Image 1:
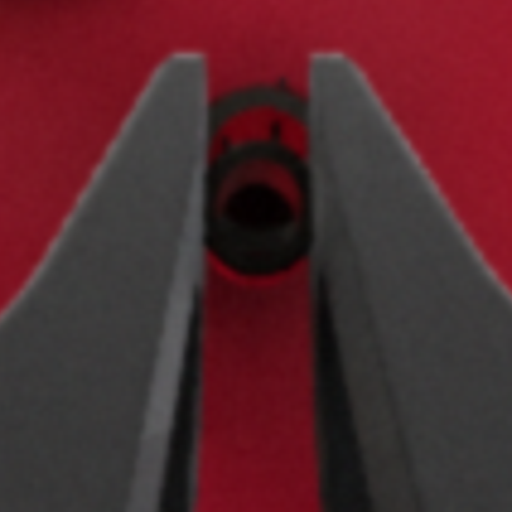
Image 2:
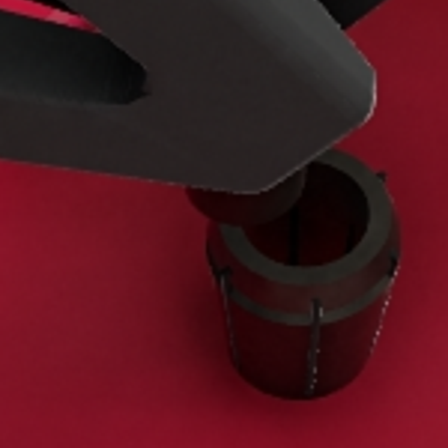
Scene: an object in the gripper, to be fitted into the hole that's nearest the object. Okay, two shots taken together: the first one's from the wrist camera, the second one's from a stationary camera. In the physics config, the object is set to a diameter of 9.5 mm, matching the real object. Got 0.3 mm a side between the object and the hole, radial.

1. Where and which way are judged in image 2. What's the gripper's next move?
Move the object 4.8 mm right and 1.1 mm to the near side. Then guide it straight in.
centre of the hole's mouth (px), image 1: (262,167)
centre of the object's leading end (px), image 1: (257,224)
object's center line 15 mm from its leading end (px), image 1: (258,206)
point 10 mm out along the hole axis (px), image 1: (261,150)
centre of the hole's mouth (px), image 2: (304,213)
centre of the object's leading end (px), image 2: (244,178)
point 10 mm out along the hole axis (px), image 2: (308,131)
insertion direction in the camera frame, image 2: [0.04, 0.43, 0.90]
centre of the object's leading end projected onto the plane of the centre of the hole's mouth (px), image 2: (244,201)
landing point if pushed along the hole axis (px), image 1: (257,227)
